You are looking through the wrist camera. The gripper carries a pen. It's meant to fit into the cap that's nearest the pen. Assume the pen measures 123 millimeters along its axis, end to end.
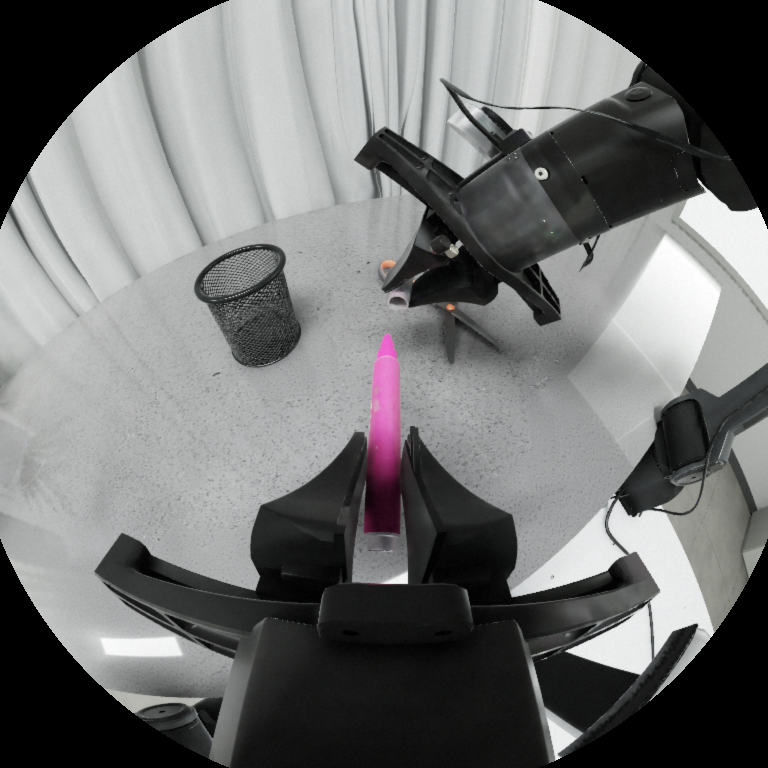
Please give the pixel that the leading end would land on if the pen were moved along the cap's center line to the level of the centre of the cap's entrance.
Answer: [395, 298]
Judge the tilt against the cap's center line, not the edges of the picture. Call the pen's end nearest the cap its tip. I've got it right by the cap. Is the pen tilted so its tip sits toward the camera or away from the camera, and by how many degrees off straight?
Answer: Tip away from the camera, 8°
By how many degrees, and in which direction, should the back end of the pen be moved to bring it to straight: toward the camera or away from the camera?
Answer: 8°, away from the camera
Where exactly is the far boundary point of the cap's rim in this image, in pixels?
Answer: [396, 309]
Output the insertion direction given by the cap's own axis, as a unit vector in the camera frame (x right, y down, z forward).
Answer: [0.18, -0.85, 0.50]
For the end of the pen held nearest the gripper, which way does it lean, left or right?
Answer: right
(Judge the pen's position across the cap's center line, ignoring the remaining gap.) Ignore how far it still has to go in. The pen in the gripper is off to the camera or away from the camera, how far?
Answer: To the camera, 4.0 mm.
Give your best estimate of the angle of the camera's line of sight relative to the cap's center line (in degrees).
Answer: 43°
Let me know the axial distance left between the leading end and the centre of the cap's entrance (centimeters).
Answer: 3.38 cm
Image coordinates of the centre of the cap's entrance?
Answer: [397, 303]
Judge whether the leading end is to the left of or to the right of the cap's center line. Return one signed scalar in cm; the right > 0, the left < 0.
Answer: -0.22
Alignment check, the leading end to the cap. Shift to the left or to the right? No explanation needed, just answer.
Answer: right
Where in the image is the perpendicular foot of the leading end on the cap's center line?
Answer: [390, 339]
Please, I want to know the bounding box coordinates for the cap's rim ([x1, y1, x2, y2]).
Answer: [389, 296, 406, 309]
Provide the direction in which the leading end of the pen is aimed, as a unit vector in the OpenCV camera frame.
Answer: [0.03, -0.80, 0.61]
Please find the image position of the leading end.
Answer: [387, 334]
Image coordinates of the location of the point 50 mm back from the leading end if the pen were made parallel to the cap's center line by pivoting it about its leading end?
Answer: [371, 405]
